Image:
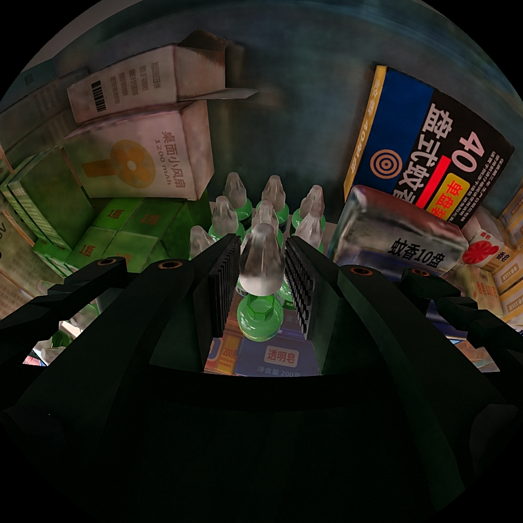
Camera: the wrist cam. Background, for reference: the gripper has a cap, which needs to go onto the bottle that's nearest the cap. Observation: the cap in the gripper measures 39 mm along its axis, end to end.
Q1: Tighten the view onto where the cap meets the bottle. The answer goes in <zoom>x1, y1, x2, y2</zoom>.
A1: <zoom>210, 200, 350, 340</zoom>
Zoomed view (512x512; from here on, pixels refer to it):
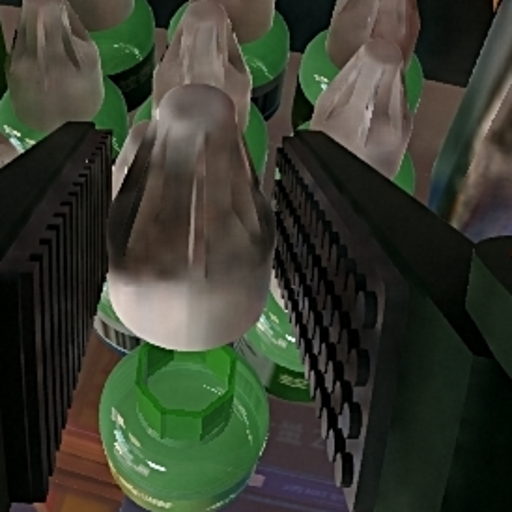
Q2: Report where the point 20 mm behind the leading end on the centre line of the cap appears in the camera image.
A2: (193,202)
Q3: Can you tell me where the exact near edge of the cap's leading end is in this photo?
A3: (185,352)
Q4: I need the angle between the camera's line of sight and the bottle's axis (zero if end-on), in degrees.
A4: 22
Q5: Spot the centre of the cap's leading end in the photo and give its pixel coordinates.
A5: (188,284)
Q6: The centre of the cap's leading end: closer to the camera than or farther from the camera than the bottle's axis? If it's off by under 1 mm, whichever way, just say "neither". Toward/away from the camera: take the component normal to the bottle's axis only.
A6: Farther
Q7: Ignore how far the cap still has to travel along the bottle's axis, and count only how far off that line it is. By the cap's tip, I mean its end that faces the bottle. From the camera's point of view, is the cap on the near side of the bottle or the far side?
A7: The far side.
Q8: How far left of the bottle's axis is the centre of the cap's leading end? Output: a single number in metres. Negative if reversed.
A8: 0.0003
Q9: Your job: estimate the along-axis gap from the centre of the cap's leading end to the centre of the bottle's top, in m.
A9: 0.0326
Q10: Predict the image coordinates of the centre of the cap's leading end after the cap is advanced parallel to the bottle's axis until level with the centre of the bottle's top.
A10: (185,360)
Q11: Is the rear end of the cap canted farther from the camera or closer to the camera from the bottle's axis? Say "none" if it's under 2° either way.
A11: Farther
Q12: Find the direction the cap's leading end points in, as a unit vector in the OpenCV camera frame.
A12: [-0.03, 0.66, 0.75]
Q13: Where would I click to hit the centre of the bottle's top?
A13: (186,370)
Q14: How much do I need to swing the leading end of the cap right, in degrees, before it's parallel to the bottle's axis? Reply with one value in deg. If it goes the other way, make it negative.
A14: 0
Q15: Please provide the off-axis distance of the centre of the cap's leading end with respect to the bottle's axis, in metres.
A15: 0.0022
